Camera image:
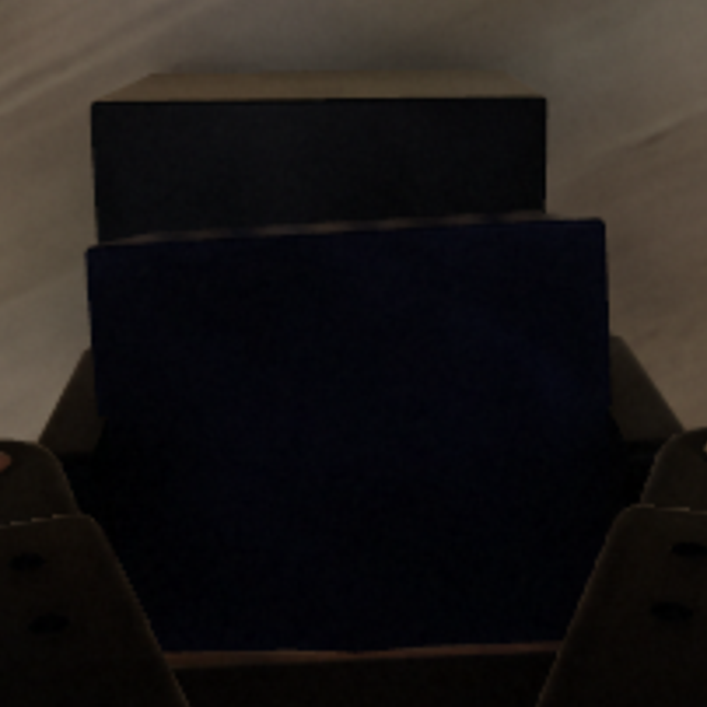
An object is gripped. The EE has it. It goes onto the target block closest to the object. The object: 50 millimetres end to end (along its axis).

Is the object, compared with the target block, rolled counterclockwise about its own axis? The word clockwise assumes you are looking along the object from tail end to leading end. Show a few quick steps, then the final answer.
Across its leading end, its midline runs from (166, 422) to (546, 401)
Matched to the target block, that would run from (165, 414) to (546, 409)
So it's rolled about 3° counterclockwise
Final answer: Yes

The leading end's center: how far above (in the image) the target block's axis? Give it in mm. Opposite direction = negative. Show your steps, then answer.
Leading end at (356, 412), target block at (321, 323)
Gap along the axis ≈ 30.1 mm
Pushed straight on, it lands at (357, 355)
Its miss has a component of 32.5 px down in the image
Scale that way ≈ 6.53 px/mm
Offset = 32.5 / 6.53 = 5.0 mm
Final answer: -5.0

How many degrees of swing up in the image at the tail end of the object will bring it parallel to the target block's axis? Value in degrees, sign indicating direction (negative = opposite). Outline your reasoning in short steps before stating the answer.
Leading end at (356, 412)
50 mm back along its center line: (357, 490)
If it were straight, that would be at (353, 555)
The difference has a component of 63.5 px up in the image
At about 9.67 px/mm, that's 63.5 / 9.67 = 6.6 mm
Its tail end leans asin(6.6 / 50) = 8° that way, so its leading end points down in the image
Final answer: -8

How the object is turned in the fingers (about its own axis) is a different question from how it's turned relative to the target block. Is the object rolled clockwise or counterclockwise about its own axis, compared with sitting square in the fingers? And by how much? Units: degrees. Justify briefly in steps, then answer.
Across its leading end, its midline runs from (166, 422) to (546, 401)
Square in the fingers, that would run from (165, 416) to (546, 407)
So it's rolled about 2° counterclockwise
Final answer: 2 degrees counterclockwise

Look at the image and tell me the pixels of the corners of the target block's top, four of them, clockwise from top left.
(85, 100), (550, 94), (539, 529), (111, 532)

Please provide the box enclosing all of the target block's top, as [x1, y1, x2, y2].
[85, 94, 550, 532]

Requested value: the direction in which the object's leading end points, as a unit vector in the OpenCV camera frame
[0.00, -0.15, 0.99]
